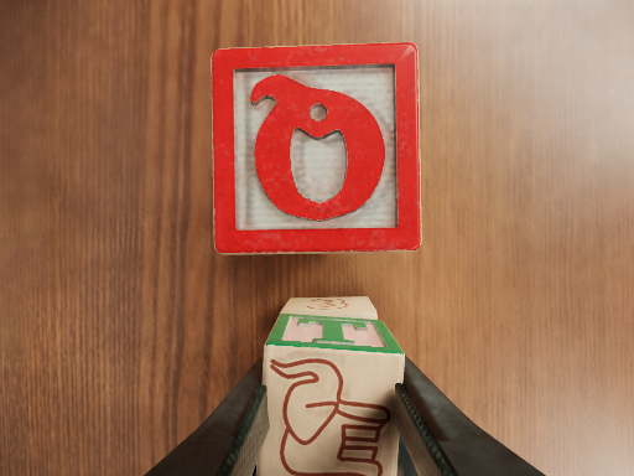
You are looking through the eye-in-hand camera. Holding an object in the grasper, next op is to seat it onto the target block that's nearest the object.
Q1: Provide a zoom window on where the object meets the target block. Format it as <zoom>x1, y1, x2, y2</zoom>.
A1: <zoom>230, 270, 420, 460</zoom>
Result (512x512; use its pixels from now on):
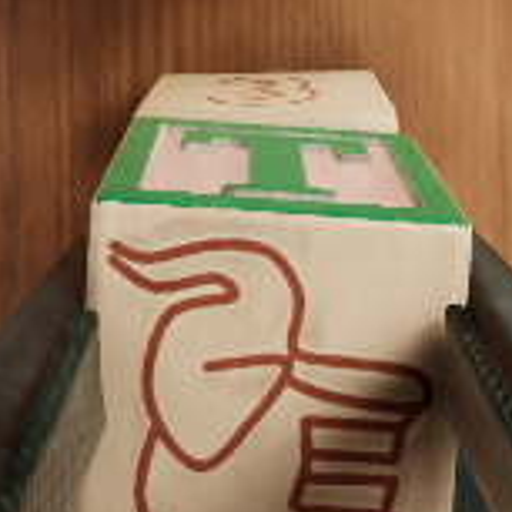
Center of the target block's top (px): (266, 246)
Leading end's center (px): (263, 264)
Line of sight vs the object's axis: 20°
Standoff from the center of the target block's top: 6 mm
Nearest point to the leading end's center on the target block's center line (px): (266, 265)
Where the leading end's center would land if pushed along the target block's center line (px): (264, 245)

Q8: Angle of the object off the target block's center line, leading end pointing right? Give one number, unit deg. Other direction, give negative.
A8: -1

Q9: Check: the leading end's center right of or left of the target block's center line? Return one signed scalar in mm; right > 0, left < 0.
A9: 0

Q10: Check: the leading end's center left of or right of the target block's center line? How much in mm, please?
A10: 0 mm

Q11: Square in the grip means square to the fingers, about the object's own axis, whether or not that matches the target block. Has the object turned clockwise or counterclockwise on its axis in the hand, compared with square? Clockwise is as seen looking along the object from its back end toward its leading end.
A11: Clockwise

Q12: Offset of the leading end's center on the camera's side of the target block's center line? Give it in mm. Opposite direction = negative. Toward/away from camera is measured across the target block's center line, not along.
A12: 0

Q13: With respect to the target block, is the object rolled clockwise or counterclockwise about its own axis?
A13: Clockwise
